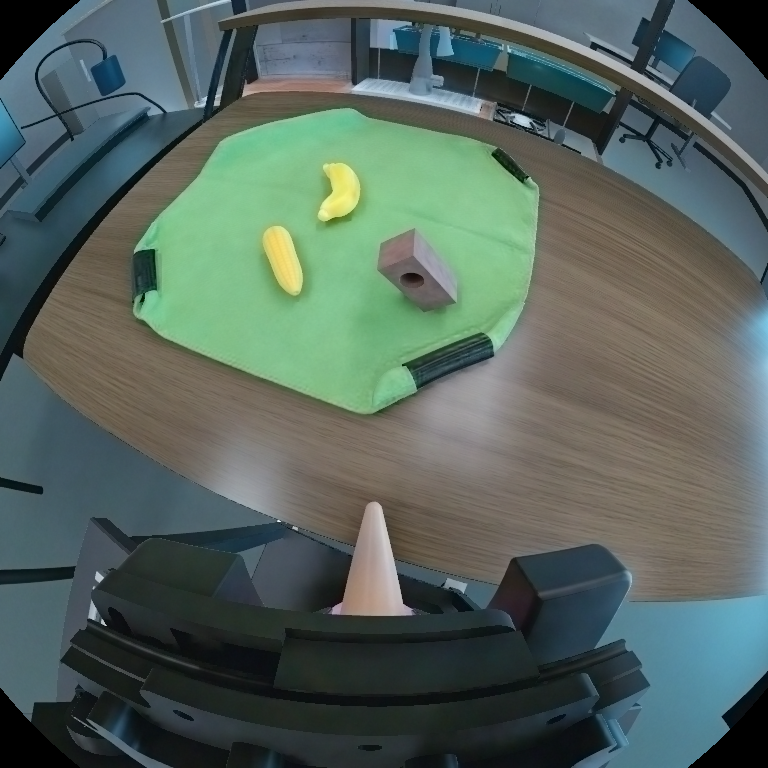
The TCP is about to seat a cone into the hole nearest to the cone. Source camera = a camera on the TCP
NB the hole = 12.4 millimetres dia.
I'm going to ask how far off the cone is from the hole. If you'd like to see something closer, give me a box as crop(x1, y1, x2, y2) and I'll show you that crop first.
crop(230, 180, 690, 640)
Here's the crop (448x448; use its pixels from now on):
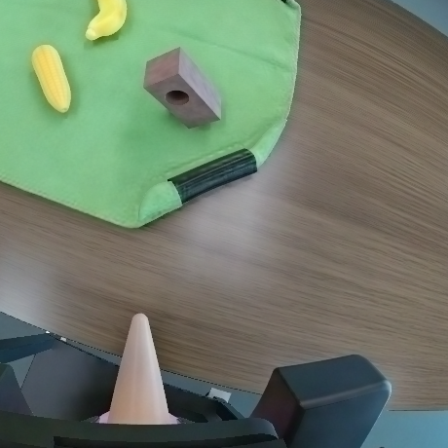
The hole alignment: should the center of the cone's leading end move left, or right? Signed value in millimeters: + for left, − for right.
-8.1
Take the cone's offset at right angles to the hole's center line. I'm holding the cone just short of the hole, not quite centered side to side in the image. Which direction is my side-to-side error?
Leftward.
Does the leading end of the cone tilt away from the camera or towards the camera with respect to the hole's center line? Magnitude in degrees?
towards, 16°
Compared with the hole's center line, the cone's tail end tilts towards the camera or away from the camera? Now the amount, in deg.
away, 16°
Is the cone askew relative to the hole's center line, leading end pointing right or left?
left
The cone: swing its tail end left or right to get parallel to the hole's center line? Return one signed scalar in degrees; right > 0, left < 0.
-4
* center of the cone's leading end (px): (140, 313)
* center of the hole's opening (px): (177, 98)
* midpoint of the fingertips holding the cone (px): (135, 424)
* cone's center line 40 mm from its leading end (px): (138, 400)
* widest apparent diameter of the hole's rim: 24 px
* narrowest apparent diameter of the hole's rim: 15 px
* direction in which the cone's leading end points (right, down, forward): [0.02, -1.00, 0.09]
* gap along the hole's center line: 104.4 mm
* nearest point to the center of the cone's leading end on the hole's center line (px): (160, 315)
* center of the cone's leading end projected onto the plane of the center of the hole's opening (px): (161, 96)
